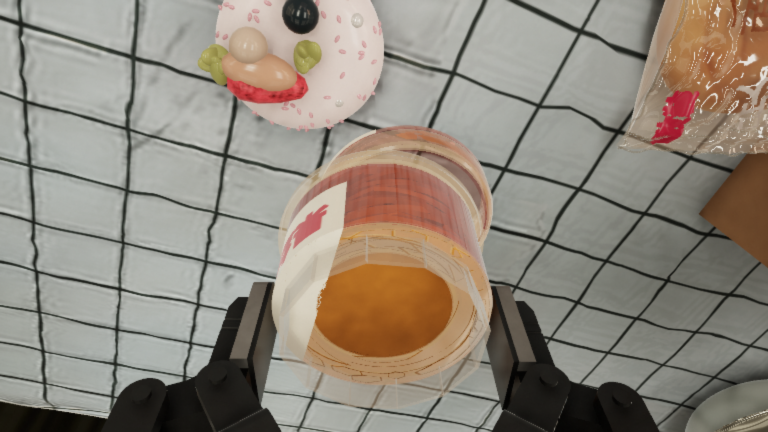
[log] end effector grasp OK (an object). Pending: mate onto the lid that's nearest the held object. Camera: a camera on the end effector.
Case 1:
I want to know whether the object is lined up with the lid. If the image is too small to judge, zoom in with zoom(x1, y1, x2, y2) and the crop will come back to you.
zoom(190, 60, 540, 410)
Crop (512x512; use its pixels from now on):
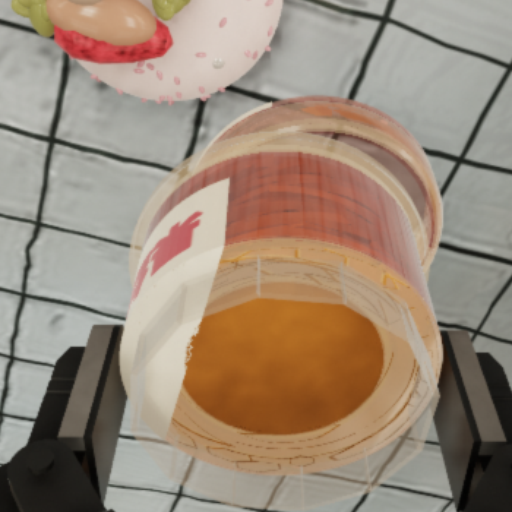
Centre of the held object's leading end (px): (279, 260)
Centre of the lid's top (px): (315, 237)
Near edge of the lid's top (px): (310, 121)
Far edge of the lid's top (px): (319, 330)
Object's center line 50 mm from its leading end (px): (282, 385)
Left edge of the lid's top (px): (187, 245)
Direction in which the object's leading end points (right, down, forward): [-0.02, -0.54, 0.84]
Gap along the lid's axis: 4.4 mm
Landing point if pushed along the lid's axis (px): (279, 250)
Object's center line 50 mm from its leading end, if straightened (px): (283, 392)
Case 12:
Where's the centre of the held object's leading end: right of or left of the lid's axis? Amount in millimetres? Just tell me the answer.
Left, 10.7 mm
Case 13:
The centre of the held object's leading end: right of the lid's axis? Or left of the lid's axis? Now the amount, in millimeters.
Left, 10.7 mm
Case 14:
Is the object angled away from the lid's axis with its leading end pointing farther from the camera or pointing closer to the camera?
Farther
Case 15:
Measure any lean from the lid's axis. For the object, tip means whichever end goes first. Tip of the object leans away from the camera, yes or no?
Yes
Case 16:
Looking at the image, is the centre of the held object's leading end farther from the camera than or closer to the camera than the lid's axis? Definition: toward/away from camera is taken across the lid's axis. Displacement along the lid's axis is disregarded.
Farther
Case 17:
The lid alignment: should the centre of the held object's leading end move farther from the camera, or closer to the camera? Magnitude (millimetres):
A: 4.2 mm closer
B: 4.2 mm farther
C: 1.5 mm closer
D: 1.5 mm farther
A
